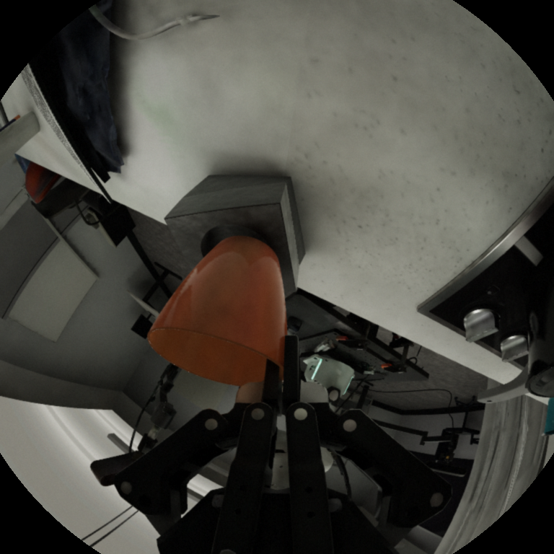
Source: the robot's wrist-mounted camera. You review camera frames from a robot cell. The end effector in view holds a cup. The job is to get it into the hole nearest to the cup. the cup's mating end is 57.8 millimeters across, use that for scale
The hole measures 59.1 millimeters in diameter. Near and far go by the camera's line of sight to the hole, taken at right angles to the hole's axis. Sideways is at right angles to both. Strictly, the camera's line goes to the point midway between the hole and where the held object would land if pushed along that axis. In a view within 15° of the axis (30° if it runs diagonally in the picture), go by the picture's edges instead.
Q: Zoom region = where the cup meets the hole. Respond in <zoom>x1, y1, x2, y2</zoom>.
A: <zoom>170, 200, 390, 420</zoom>
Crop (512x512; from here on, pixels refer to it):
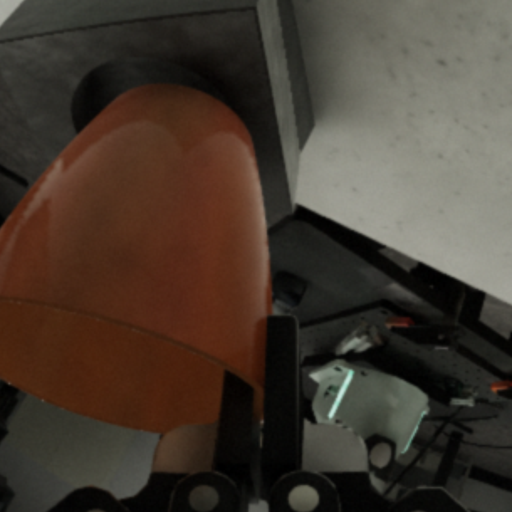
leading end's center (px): (176, 143)
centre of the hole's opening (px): (154, 131)
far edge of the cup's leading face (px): (158, 189)
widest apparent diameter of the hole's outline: 177 px
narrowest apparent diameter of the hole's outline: 125 px
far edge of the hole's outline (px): (136, 183)
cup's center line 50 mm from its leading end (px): (133, 279)
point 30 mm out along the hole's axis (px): (127, 200)
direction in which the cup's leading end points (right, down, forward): [0.14, -0.73, 0.67]
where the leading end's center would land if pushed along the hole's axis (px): (181, 129)
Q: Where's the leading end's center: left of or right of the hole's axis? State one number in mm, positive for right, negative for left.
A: +8.3
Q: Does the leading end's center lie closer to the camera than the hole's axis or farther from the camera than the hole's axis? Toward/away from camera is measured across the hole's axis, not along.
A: closer
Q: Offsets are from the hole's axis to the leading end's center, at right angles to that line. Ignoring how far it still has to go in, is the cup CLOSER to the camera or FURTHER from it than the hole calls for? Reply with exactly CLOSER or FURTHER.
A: CLOSER
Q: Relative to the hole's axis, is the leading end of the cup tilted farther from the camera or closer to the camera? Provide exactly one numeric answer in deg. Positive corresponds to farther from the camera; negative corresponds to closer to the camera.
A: 0
